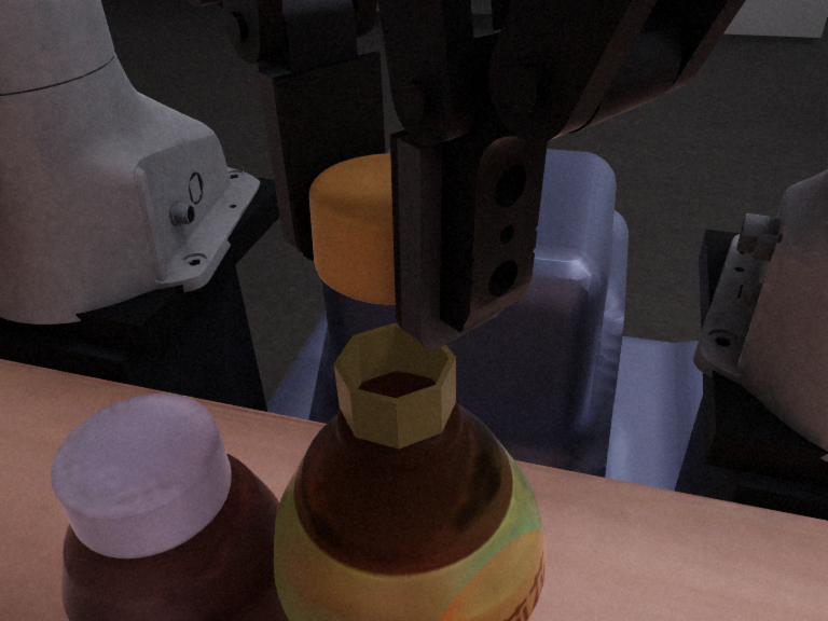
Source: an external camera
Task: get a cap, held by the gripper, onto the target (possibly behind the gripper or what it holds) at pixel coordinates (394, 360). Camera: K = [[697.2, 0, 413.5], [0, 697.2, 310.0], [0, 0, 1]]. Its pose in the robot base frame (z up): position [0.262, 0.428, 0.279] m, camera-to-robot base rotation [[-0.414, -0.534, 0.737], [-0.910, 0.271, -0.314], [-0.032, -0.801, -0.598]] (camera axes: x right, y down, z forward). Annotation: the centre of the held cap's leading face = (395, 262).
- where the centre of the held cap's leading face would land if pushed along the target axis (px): (400, 355)
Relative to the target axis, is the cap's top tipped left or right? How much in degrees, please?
right, 2 degrees
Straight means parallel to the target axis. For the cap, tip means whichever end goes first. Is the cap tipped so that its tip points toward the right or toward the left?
Its tip points toward the left.
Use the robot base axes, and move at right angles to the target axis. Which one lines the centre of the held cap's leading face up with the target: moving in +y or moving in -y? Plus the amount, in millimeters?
+y, 2 mm
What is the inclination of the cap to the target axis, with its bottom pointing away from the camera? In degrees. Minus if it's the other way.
-2
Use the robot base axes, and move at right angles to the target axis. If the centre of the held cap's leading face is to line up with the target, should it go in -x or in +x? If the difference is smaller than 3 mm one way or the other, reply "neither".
neither
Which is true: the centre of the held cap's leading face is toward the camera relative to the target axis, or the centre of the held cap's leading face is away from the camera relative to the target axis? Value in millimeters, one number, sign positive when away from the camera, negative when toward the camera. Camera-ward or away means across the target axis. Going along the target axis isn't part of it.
1
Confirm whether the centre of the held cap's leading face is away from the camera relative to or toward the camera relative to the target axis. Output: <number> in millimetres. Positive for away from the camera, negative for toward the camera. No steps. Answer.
1
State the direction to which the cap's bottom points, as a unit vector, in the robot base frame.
[-0.01, 0.05, -1.00]
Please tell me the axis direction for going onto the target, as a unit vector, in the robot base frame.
[0.00, 0.00, -1.00]
